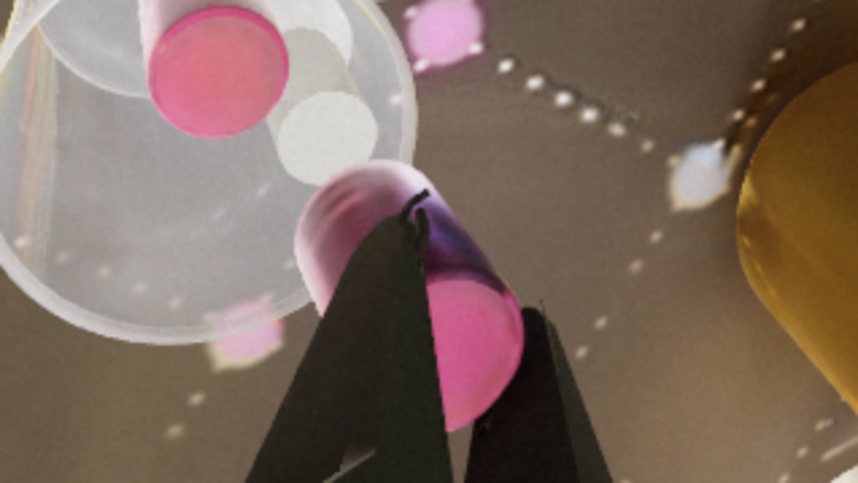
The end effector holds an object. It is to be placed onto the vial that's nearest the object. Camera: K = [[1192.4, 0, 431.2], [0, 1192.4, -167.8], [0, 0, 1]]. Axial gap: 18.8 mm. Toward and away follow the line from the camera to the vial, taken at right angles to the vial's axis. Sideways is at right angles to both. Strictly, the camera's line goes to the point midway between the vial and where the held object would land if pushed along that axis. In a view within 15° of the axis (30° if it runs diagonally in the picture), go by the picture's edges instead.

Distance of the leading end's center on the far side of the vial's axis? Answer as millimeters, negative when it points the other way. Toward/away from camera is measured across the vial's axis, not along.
2.1
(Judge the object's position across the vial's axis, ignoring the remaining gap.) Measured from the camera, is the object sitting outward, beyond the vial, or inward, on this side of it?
Outward
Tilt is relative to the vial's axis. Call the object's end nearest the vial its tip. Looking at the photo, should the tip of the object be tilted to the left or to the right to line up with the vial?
To the right.
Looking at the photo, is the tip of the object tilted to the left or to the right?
To the left.
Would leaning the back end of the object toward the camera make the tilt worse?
Yes
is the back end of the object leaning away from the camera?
no
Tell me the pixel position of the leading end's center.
(370, 232)
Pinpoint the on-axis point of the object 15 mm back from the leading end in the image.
(413, 305)
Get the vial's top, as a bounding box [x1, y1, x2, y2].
[277, 92, 377, 185]
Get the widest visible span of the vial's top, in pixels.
103
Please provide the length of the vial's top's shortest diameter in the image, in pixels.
89
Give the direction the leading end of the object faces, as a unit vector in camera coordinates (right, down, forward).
[-0.33, -0.16, 0.93]
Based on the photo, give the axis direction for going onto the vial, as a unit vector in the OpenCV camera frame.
[-0.28, -0.22, 0.93]
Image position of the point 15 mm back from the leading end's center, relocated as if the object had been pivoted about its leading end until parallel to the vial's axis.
(406, 314)
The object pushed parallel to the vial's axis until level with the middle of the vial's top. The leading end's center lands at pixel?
(335, 152)
